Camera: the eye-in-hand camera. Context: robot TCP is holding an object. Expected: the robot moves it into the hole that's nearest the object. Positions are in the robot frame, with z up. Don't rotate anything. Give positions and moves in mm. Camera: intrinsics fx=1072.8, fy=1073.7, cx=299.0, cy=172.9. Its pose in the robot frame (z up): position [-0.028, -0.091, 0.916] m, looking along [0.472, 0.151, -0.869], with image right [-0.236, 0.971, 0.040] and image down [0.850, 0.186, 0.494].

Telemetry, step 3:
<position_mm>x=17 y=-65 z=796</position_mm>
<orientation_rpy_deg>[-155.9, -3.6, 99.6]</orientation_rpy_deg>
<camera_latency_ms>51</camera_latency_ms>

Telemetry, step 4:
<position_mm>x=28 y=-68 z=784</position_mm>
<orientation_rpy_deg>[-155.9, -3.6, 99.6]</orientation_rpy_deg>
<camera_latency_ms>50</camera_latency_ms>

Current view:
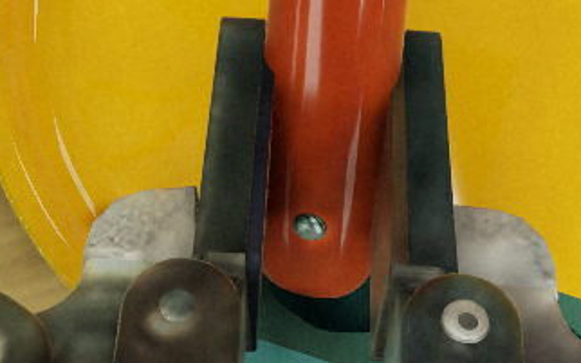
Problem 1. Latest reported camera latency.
50 ms
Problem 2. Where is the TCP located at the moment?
x=28 y=-68 z=784
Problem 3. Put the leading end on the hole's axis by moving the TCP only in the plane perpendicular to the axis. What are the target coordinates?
x=28 y=-65 z=784
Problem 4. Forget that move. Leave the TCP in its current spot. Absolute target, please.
x=28 y=-68 z=784
